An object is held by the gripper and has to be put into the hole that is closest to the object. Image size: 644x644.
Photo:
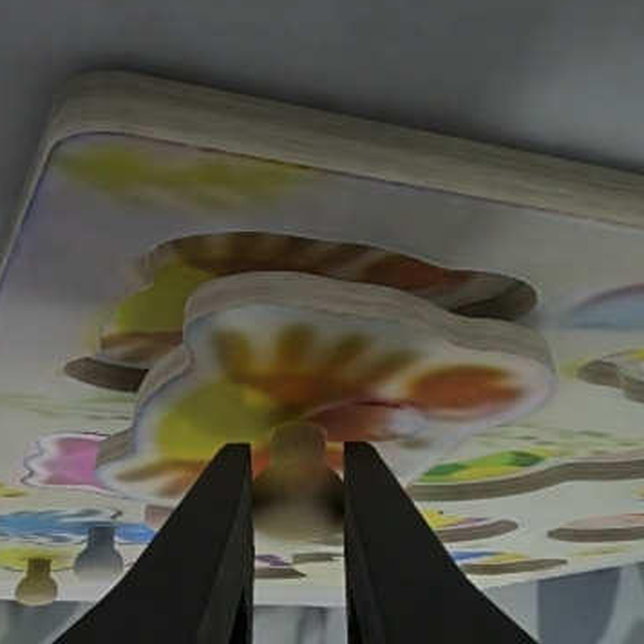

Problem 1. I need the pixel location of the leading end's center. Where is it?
x=309, y=409
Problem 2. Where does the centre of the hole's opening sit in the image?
x=283, y=340
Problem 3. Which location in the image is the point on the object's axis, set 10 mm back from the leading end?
x=309, y=490
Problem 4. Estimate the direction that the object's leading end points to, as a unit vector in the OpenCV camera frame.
[0.00, -0.75, 0.66]
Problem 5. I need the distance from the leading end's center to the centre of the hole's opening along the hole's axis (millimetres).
6.6
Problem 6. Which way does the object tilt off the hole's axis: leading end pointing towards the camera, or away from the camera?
Away
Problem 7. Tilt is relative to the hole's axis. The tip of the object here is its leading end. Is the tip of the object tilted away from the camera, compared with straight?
Yes
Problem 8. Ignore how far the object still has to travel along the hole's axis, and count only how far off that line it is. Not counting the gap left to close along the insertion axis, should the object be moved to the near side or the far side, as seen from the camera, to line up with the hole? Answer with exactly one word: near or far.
near
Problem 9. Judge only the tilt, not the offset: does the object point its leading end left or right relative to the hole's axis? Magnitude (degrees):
0.6° right
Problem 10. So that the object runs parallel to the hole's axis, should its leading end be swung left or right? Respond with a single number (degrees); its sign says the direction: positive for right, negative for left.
-0.6
